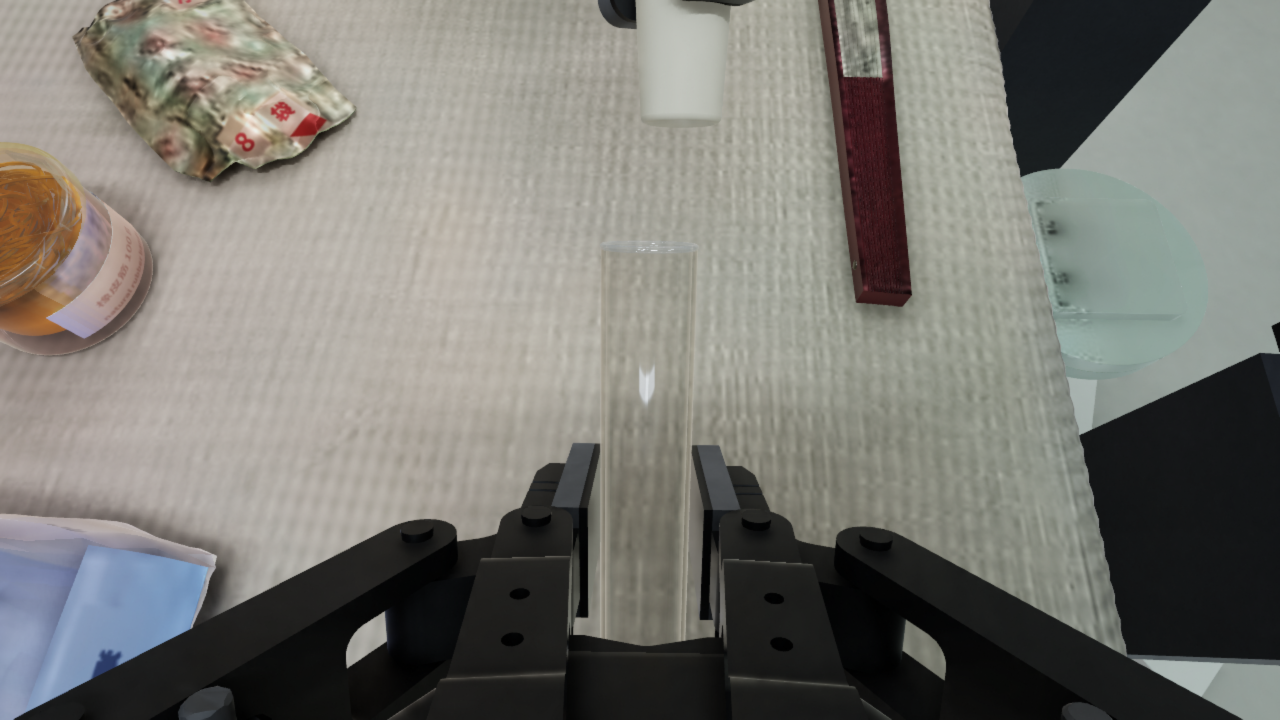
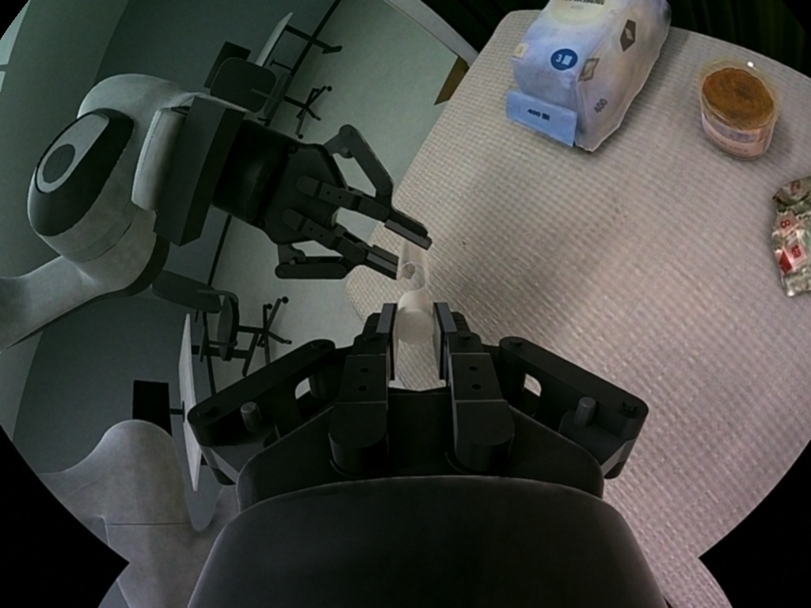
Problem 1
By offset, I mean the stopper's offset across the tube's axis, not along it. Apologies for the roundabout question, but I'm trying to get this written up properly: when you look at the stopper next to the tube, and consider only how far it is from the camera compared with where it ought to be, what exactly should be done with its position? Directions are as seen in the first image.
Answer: Move it closer to the camera
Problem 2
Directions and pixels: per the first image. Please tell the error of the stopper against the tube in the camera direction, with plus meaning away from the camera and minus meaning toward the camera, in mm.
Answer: +4 mm
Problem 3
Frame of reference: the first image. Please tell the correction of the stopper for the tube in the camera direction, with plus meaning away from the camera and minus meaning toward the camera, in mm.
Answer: -4 mm
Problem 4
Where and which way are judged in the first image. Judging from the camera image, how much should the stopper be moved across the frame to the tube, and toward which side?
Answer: 6 mm toward the left
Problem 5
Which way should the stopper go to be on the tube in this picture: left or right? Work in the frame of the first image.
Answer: left
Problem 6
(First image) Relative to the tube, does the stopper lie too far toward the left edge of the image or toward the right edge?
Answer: It lies too far toward the right edge.
